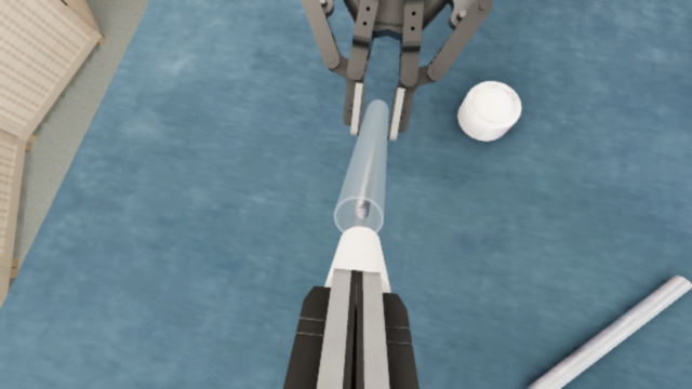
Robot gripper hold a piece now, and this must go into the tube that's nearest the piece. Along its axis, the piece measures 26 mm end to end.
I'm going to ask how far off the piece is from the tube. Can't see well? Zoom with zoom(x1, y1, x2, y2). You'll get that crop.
zoom(310, 180, 430, 300)
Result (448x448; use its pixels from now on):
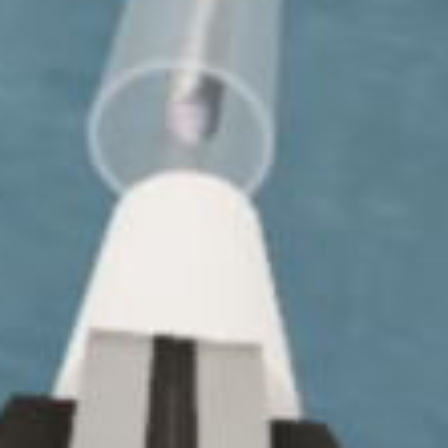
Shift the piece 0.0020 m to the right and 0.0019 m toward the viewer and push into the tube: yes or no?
No. That move goes the wrong way. Swing the piece's rear end 3° to the left, pivoting on its leading end. Move the piece 0.0020 m to the left and 0.0019 m toward the viewer. Then push it straight in.
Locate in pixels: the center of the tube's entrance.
(179, 143)
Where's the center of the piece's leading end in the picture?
(185, 227)
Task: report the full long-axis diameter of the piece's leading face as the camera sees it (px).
149
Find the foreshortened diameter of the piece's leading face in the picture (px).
116
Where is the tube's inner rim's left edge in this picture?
(97, 130)
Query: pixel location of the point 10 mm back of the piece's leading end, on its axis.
(182, 293)
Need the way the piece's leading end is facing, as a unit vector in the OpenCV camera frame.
[0.07, -0.50, 0.86]
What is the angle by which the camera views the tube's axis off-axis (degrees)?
33
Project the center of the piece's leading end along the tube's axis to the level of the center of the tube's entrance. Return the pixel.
(195, 160)
